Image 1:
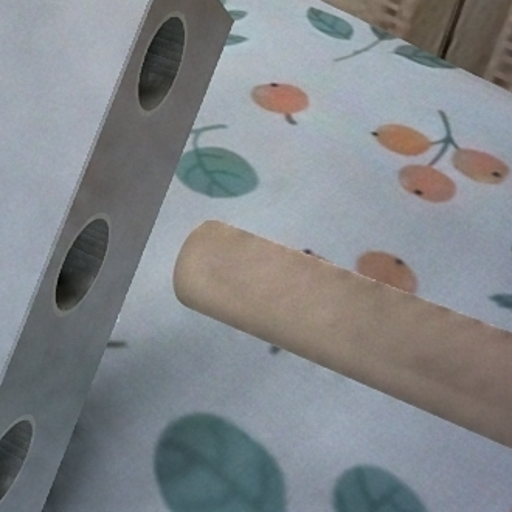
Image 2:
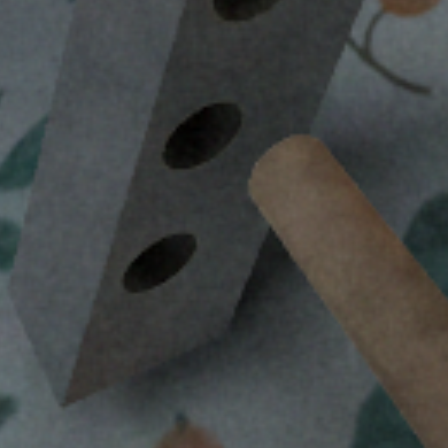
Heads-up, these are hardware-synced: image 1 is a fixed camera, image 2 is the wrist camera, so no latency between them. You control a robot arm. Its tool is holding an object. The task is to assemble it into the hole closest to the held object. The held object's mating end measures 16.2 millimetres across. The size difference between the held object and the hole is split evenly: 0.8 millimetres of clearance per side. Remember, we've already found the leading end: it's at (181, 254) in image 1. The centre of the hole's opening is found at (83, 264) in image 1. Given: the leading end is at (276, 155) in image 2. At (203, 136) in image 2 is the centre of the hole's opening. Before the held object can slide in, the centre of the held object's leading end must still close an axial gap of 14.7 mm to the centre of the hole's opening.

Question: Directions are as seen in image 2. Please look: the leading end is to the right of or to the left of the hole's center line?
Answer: right

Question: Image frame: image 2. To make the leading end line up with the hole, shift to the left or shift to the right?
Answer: left

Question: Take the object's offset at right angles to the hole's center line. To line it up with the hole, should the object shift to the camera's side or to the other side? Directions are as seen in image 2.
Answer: the other side

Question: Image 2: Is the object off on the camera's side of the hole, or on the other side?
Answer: the camera's side

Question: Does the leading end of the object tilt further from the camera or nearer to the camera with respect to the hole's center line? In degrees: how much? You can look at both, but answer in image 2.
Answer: further, 1.3 degrees

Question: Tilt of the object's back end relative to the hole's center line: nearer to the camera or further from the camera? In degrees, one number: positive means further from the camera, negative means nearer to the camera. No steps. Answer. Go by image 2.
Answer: -1.3
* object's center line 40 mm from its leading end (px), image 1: (408, 347)
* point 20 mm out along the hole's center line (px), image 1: (183, 311)
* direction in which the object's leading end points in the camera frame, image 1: [-0.87, -0.31, 0.38]
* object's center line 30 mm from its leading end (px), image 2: (373, 285)
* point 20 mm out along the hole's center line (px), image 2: (257, 215)
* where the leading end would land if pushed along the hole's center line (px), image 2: (235, 100)
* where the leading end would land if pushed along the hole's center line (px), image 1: (110, 223)
